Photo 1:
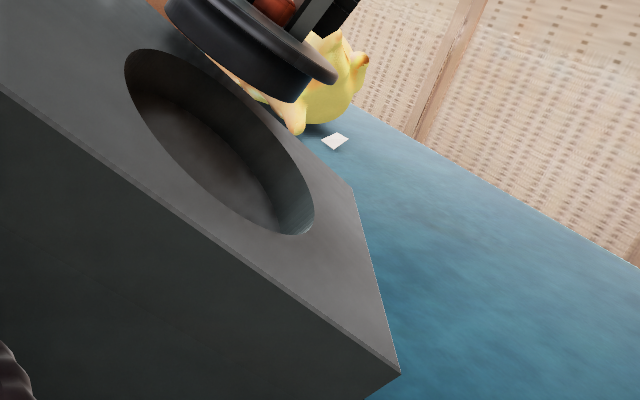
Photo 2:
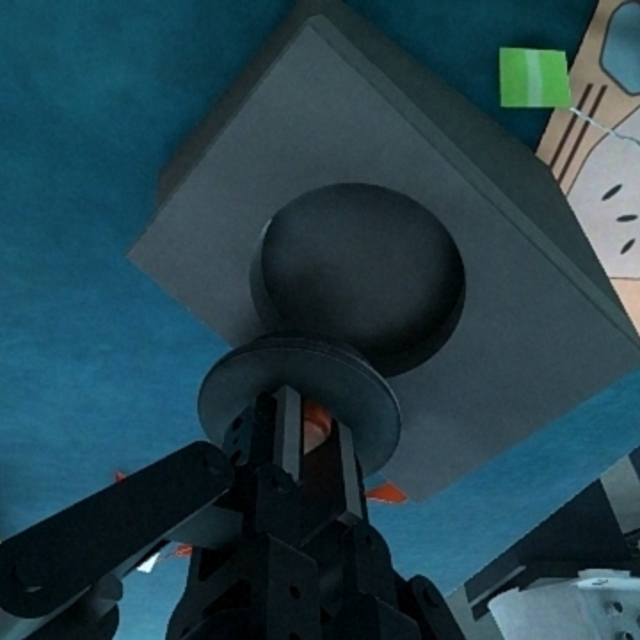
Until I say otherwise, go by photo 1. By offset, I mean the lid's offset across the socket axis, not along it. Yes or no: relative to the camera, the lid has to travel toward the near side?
Yes

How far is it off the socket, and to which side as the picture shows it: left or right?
16 mm to the left

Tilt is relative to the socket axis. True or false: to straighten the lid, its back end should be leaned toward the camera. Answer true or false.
true

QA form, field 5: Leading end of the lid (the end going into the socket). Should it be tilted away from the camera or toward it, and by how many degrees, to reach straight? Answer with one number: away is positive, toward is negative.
3.3°

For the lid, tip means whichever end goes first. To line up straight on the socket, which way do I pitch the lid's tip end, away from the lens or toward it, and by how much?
Away from the lens, 3.3°

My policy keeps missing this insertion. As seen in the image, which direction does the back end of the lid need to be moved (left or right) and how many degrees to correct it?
Right, 8.7 degrees

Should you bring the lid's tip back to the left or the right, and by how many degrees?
The left, 8.7°
